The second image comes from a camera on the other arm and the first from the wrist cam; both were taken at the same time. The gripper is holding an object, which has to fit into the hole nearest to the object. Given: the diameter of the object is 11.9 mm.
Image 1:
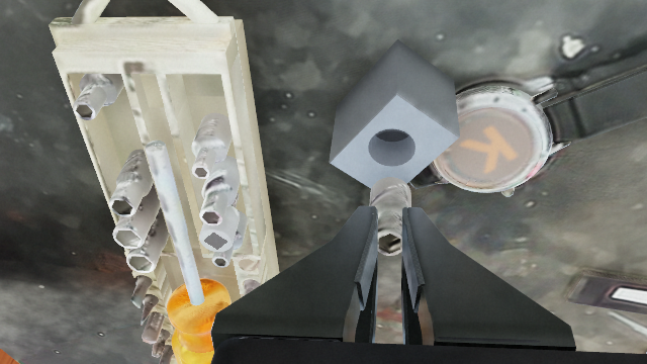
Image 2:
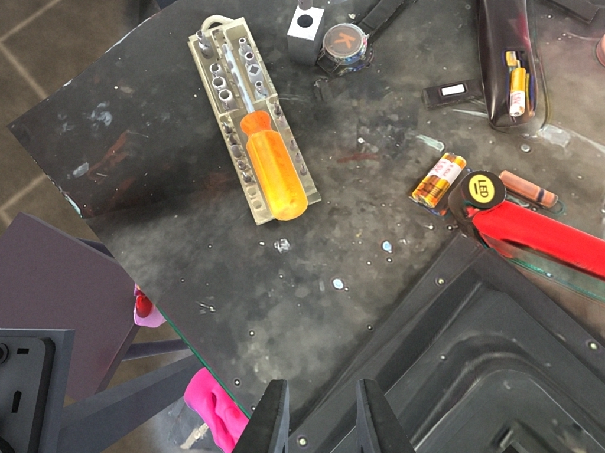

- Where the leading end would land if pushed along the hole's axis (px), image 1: [391, 155]
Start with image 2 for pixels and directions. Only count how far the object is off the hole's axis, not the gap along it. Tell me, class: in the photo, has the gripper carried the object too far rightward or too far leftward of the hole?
It has carried it too far rightward.
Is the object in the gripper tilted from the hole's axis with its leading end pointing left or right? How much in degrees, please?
3° right
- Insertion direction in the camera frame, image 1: [0.10, -0.65, 0.75]
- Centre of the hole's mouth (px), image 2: [305, 21]
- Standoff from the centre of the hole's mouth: 18.2 mm
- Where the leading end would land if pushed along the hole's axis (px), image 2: [306, 23]
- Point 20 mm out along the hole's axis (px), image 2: [304, 1]
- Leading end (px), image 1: [390, 193]
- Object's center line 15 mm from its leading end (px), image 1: [390, 222]
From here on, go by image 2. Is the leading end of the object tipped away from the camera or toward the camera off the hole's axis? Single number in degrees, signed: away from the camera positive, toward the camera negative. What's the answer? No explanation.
-9
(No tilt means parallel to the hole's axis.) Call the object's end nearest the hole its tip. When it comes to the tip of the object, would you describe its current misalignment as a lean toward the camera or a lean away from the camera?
Toward
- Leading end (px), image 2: [305, 6]
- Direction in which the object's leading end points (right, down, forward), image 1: [0.10, -0.51, 0.85]
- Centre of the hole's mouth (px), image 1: [391, 148]
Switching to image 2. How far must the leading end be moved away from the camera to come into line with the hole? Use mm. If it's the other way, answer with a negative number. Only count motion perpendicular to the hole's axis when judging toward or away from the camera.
2.8
